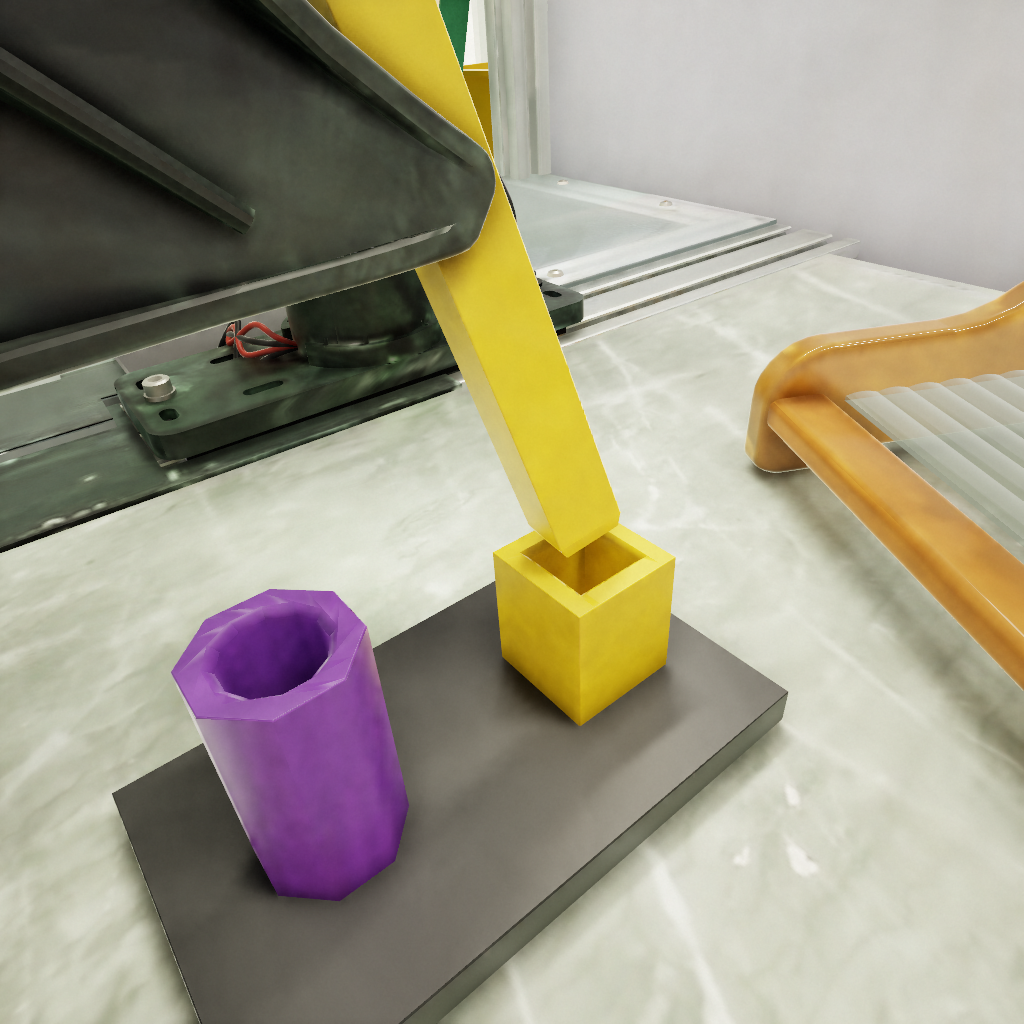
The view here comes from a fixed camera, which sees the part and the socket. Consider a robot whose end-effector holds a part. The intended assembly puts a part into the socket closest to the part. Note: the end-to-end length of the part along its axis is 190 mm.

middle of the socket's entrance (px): (582, 554)
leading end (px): (578, 530)
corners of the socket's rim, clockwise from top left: (523, 552), (584, 518), (643, 555), (580, 594)
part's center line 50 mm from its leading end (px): (482, 294)
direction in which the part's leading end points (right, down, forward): [0.36, 0.79, 0.50]
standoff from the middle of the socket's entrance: 4.5 mm
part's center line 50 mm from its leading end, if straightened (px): (576, 278)
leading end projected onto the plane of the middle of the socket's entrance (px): (578, 548)
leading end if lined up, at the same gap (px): (582, 536)
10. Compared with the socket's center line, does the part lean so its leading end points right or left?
right
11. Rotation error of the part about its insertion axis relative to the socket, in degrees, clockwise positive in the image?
+11
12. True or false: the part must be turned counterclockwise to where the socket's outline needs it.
True
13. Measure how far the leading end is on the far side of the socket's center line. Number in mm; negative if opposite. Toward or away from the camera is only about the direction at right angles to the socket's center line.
1.8
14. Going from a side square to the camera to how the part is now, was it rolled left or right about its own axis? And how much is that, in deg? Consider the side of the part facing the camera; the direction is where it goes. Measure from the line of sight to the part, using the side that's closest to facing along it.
right, 19 degrees
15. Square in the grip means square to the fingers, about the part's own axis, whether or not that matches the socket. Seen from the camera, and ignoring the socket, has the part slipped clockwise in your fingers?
Yes
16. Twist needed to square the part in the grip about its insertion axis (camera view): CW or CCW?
CCW
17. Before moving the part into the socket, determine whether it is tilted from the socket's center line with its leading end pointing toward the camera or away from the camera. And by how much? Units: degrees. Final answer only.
toward, 1 degree
